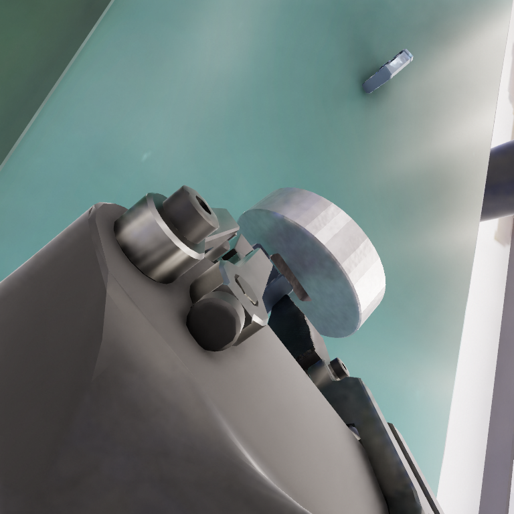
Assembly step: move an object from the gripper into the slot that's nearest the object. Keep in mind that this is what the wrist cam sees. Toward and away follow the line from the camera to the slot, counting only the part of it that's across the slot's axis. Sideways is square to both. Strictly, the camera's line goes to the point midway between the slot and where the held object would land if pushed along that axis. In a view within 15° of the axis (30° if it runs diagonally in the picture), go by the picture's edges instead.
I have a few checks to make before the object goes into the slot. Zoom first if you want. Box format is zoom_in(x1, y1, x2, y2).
zoom_in(200, 150, 350, 300)
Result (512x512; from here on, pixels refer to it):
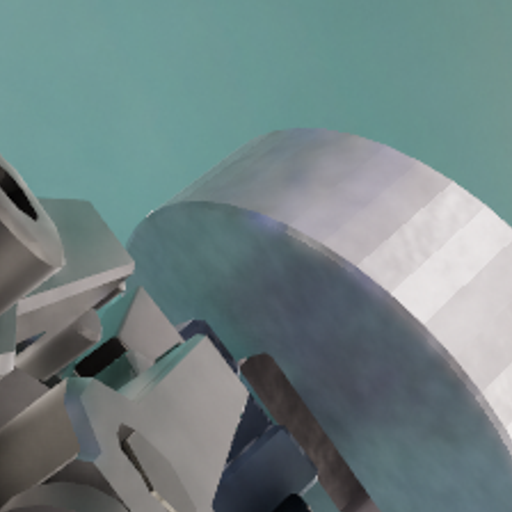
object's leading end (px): [251, 397]
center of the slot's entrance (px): [307, 438]
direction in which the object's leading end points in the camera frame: [0.72, -0.62, 0.31]
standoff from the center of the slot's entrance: 4 mm
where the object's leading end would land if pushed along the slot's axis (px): [269, 381]
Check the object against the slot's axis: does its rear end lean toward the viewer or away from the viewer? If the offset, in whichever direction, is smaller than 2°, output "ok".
away
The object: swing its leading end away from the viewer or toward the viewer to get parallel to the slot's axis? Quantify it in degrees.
7° away
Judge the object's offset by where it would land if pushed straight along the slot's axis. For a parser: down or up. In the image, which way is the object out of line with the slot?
up
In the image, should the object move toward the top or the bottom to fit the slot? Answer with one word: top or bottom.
bottom
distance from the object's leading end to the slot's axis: 11 mm
